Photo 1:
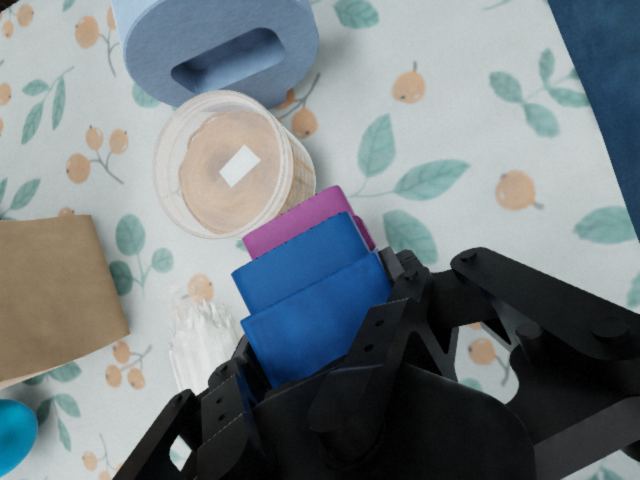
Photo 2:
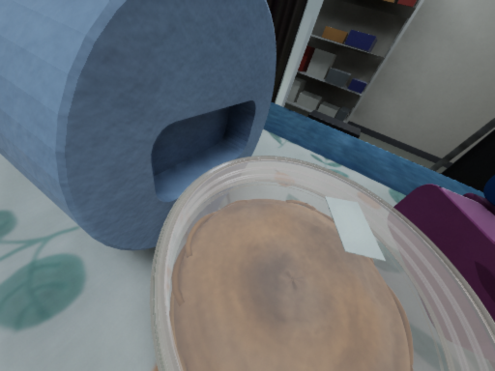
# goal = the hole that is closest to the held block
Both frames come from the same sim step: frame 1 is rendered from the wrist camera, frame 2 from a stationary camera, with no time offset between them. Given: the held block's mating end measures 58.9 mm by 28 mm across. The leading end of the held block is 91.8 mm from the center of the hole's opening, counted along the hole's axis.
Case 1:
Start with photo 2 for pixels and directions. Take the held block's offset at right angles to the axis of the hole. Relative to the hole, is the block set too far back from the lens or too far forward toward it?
Too far back from the lens, 11.5 mm.
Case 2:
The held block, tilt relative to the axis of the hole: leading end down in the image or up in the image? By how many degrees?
Down, 5°
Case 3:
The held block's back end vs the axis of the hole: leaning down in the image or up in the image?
Up
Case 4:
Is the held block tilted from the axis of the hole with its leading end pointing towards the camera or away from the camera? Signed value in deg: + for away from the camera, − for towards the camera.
-11
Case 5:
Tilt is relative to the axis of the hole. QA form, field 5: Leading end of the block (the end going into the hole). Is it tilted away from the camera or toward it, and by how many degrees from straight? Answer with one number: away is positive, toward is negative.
-11°
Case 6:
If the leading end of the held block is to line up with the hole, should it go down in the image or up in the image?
Down
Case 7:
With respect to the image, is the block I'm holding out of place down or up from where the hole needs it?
up
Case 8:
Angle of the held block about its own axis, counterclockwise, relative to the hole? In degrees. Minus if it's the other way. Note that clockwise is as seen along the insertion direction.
-3
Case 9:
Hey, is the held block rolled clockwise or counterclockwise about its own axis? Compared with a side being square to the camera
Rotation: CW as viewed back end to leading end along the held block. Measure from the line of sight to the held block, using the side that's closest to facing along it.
Counterclockwise
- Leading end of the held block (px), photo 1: [292, 213]
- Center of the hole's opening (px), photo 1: [229, 64]
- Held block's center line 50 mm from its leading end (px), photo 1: [335, 297]
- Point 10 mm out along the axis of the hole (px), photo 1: [233, 81]
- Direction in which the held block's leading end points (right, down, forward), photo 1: [-0.46, -0.89, 0.09]
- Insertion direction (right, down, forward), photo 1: [-0.26, -0.96, 0.07]
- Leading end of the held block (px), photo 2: [433, 244]
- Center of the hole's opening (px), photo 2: [216, 145]
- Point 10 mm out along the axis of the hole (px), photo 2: [235, 156]
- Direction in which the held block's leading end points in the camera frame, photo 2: [-0.91, -0.40, 0.07]
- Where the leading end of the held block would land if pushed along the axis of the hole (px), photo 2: [232, 139]
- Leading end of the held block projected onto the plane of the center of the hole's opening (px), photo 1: [250, 56]
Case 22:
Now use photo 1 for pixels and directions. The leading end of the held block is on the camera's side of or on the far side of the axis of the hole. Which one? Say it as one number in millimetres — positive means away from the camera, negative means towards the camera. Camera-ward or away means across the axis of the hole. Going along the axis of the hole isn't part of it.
-3.3
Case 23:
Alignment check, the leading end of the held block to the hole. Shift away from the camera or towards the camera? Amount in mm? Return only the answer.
Away, 3.3 mm
